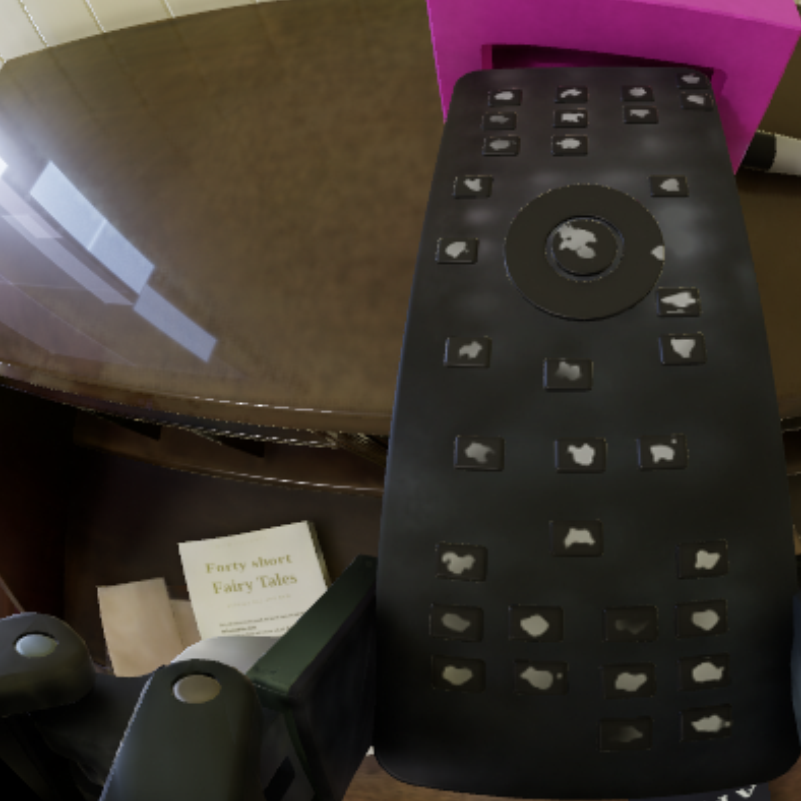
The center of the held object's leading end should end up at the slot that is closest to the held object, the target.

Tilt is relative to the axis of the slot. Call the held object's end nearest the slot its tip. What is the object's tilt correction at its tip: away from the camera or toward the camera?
The tip needs 3° toward the camera.
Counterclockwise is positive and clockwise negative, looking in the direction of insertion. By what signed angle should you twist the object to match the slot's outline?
-5°
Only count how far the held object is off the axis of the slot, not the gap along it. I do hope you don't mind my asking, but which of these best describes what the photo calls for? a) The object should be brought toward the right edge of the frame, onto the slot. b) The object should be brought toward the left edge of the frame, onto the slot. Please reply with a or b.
a
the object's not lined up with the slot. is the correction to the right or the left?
to the right
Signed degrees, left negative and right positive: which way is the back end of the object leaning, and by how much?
+5°
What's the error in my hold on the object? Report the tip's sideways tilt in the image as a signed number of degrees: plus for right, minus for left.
-5°
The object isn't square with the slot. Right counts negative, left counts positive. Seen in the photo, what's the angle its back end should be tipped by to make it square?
5°
